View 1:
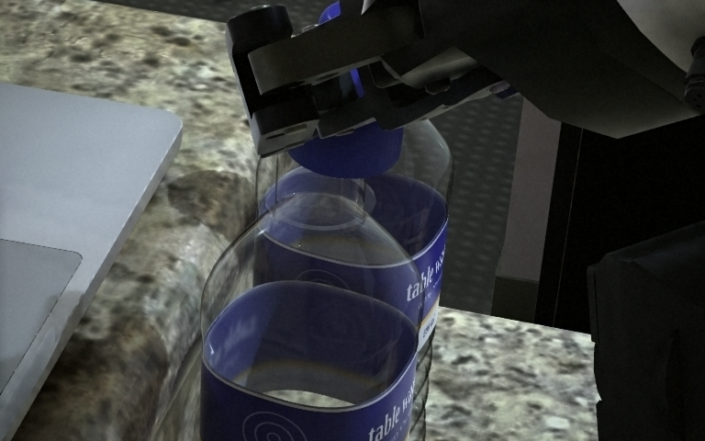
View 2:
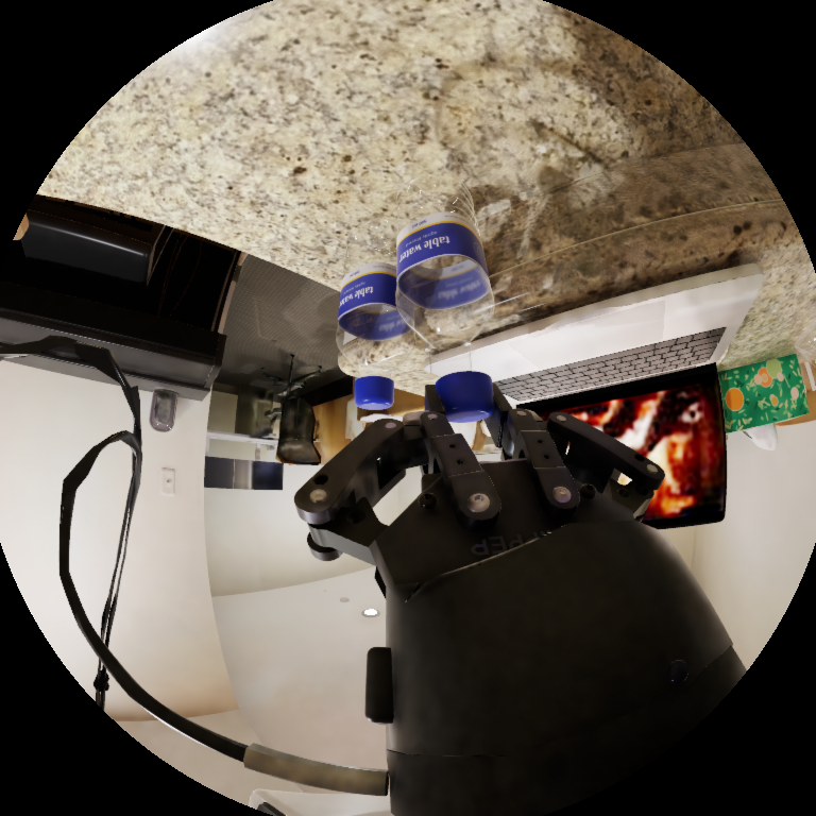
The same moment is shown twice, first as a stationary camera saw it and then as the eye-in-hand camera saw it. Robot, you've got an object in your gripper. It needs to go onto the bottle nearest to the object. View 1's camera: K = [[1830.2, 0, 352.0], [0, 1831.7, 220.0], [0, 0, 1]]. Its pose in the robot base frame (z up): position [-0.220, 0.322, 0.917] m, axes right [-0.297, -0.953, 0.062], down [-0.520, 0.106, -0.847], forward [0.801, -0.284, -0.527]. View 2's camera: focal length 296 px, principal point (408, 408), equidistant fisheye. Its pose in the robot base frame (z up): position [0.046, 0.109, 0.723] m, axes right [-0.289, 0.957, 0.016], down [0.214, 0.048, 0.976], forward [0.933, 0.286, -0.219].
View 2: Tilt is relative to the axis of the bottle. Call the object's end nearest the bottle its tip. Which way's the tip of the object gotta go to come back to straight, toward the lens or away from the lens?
Toward
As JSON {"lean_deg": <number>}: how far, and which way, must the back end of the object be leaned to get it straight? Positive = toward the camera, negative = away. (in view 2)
{"lean_deg": -4.4}
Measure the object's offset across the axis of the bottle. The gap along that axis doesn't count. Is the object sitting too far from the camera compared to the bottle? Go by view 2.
No
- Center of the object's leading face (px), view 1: (342, 146)
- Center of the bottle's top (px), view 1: (322, 154)
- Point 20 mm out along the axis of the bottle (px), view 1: (326, 91)
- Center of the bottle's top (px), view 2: (451, 372)
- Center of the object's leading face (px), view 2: (463, 382)
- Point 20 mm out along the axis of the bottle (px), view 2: (453, 404)
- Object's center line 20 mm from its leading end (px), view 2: (466, 417)
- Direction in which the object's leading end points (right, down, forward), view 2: [-0.02, -0.95, 0.30]
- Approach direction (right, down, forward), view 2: [-0.02, -0.98, 0.22]
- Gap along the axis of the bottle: 11.2 mm
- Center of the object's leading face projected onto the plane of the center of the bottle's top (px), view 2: (462, 363)
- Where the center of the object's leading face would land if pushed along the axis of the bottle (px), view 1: (340, 182)
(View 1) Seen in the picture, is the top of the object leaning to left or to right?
right
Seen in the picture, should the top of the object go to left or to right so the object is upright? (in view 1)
left
